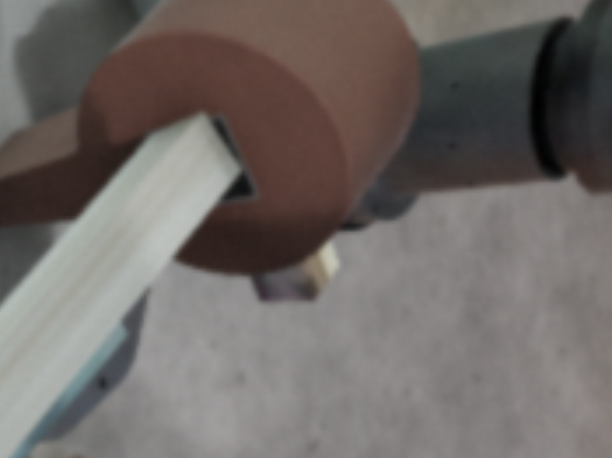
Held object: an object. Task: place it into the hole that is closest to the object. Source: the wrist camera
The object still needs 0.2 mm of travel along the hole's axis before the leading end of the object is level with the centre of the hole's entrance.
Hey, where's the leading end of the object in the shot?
(196, 152)
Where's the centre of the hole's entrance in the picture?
(200, 165)
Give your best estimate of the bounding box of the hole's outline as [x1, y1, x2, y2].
[148, 118, 255, 206]
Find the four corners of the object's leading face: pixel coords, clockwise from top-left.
(151, 134), (203, 110), (243, 170), (189, 190)
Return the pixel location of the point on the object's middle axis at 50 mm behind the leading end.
(86, 281)
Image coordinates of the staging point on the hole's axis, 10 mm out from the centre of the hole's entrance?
(180, 189)
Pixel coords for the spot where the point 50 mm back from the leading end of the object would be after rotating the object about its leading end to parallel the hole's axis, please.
(86, 281)
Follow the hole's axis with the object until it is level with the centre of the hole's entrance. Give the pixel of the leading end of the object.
(196, 151)
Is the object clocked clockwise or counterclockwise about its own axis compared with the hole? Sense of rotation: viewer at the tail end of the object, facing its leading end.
counterclockwise
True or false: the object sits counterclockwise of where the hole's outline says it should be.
True.
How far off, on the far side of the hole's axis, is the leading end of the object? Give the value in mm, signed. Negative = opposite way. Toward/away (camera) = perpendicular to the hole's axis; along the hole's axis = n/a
-3
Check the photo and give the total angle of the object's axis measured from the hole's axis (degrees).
0.1 degrees
